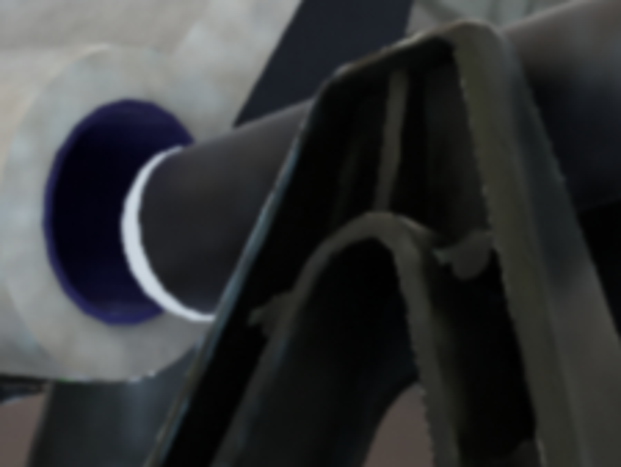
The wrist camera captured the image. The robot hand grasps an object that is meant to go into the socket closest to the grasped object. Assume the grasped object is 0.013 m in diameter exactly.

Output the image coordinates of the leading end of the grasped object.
(175, 240)
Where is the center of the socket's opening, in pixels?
(130, 211)
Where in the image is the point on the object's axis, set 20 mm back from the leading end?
(362, 177)
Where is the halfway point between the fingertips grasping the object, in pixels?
(529, 103)
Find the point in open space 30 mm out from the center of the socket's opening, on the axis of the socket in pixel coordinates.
(439, 217)
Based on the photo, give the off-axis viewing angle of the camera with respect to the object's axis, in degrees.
42°
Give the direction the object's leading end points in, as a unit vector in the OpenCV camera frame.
[-0.75, 0.30, 0.58]
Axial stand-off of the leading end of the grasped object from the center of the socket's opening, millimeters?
4.4 mm
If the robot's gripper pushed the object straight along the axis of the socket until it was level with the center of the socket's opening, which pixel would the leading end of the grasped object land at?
(134, 239)
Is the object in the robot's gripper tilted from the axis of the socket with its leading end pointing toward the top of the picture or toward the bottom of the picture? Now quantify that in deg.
down, 14°
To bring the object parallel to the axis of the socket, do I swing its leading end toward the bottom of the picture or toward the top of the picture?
up
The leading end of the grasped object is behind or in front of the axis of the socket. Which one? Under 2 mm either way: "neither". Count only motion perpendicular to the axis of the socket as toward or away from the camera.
neither
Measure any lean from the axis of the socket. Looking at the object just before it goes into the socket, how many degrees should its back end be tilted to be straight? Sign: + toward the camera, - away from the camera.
-4°
